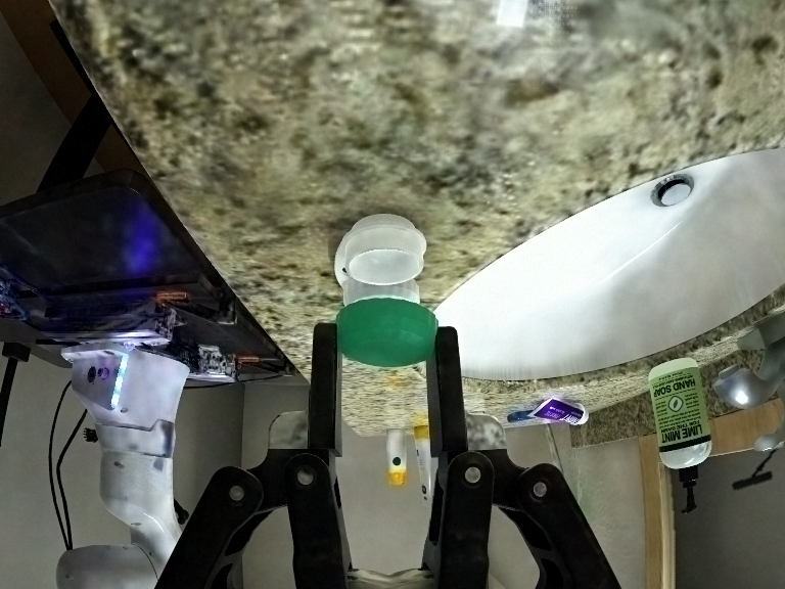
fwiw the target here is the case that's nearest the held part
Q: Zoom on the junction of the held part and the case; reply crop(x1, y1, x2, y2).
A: crop(280, 210, 470, 400)
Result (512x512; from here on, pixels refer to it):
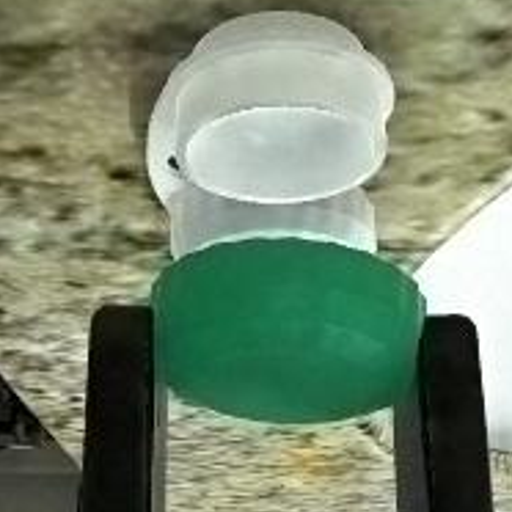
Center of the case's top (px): (281,156)
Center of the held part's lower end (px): (288,306)
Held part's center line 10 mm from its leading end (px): (284,386)
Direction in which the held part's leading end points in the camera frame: [0.04, -0.85, 0.52]
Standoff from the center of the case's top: 21.9 mm
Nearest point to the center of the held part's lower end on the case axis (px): (285,318)
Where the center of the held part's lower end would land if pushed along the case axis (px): (283,140)
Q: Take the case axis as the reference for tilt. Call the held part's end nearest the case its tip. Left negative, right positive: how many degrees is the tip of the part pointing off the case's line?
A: 4.1°
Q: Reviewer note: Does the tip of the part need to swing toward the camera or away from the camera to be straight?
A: The tip needs to swing 6.4° toward the camera.
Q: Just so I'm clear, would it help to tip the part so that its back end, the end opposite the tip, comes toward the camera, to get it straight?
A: No
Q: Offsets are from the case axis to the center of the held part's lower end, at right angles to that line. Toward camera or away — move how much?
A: 4.1 mm away from the camera.
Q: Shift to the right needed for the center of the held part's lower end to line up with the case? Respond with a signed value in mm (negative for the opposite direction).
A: -0.4
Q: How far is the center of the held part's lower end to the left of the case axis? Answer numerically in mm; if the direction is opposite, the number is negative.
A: -0.4
